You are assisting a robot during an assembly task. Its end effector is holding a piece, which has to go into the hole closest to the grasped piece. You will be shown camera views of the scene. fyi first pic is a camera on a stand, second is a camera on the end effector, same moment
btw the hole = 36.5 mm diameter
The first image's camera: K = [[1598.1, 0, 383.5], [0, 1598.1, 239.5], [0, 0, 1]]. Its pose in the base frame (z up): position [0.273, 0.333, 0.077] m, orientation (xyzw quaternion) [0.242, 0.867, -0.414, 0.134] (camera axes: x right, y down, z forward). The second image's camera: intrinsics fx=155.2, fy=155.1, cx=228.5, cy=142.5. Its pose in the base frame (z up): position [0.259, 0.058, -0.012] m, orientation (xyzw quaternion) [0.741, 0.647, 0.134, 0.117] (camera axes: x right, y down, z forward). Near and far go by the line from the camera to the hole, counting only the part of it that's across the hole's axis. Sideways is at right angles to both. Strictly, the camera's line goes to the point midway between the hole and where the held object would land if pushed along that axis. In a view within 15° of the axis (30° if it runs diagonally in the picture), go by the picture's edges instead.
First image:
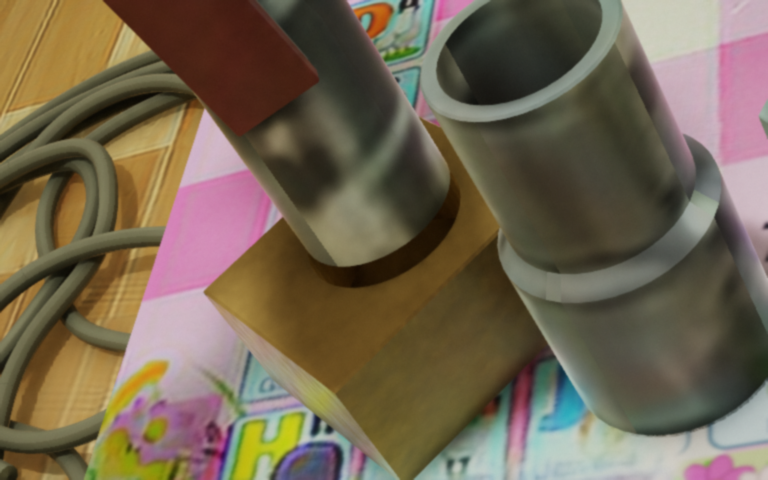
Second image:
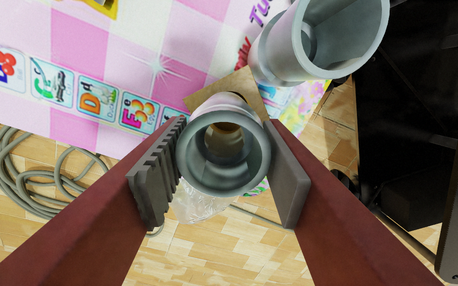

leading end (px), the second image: (225, 115)
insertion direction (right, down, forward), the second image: [-0.05, -0.35, 0.94]
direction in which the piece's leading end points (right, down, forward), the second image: [-0.01, -0.36, 0.93]
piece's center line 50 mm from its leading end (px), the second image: (224, 136)
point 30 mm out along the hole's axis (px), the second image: (232, 124)

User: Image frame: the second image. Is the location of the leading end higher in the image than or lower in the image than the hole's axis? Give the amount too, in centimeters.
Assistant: higher, 0.02 cm
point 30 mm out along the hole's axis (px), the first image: (319, 125)
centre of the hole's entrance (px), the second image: (229, 115)

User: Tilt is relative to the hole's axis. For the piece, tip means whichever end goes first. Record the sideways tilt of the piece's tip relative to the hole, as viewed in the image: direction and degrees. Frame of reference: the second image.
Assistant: Right, 2°

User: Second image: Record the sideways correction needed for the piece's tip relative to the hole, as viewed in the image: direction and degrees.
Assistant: Left, 2°
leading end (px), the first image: (375, 204)
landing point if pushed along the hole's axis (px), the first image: (380, 212)
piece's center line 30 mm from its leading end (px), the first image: (309, 105)
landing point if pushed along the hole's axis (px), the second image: (225, 115)

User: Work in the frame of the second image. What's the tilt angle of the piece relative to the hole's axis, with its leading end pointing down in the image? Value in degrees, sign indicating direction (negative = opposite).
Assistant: -1
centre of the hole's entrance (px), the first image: (382, 222)

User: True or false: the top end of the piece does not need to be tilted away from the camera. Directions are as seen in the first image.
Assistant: True

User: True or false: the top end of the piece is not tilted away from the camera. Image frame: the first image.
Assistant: False
